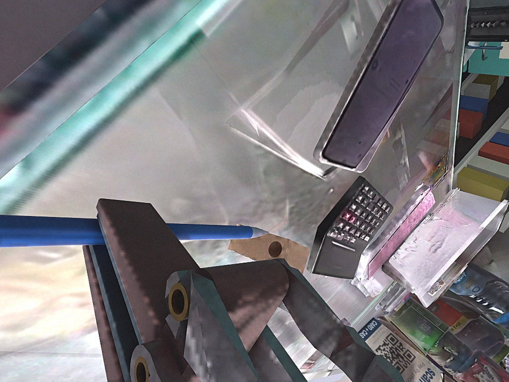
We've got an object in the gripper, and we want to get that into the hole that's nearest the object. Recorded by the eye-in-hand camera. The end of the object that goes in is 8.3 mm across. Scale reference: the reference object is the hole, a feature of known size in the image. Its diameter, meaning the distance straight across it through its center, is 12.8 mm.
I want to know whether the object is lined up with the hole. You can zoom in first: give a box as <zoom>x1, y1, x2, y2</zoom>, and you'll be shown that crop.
<zoom>220, 190, 320, 290</zoom>
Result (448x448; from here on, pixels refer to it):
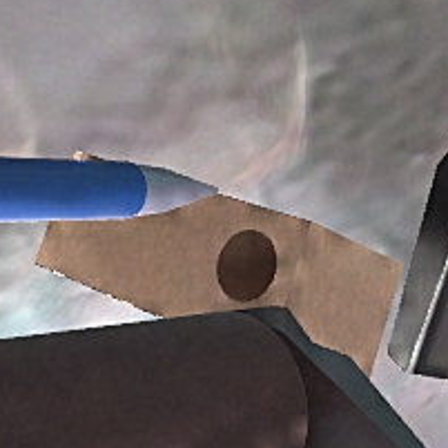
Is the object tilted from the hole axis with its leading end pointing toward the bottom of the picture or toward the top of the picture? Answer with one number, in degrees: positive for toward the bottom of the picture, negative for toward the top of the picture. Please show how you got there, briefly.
Leading end at [216, 190]
30 mm back along its center line: [87, 189]
If it were straight, that would be at [95, 134]
The difference has a component of 53.6 px toward the bottom of the picture
At about 7.09 px/mm, that's 53.6 / 7.09 = 7.6 mm
Its rear end leans asin(7.6 / 30) = 15° that way, so its leading end points toward the top of the picture
=> -15
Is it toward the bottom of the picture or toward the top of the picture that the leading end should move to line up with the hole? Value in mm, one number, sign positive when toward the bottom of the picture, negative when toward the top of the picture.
+9.6
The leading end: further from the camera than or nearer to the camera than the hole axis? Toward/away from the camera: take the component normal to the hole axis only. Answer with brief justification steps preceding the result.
Leading end at [216, 190], hole at [246, 265]
Gap along the axis ≈ 20.6 mm
Pushed straight in, it lands at [284, 221]
Its miss has a component of 19.2 px nearer to the camera
Scale that way ≈ 4.66 px/mm
Offset = 19.2 / 4.66 = 4.1 mm
=> Nearer
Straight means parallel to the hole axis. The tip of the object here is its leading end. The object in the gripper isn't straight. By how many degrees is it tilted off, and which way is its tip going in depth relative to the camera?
4°, tip away from the camera
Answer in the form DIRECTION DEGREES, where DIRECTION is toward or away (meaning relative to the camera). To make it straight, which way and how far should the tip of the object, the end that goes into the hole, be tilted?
toward 4
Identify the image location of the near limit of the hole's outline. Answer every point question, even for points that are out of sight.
[274, 277]
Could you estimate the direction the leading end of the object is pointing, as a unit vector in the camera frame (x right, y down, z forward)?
[0.65, 0.13, 0.75]
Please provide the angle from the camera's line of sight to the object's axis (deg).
37°
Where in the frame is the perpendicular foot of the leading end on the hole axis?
[175, 237]
